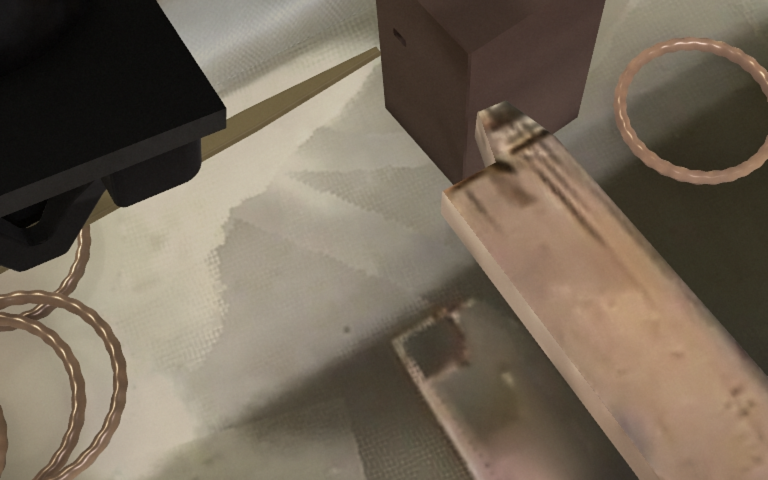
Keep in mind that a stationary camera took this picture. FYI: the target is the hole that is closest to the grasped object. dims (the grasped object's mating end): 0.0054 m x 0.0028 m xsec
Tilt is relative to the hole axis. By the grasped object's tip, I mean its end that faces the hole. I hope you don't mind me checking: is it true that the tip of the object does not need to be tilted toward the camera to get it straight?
Yes
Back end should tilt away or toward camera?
toward
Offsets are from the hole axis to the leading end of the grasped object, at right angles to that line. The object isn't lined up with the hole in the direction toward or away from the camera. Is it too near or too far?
Too near
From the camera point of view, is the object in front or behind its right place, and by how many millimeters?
In front, 4.6 mm
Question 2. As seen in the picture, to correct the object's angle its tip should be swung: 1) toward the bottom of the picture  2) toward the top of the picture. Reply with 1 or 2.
2
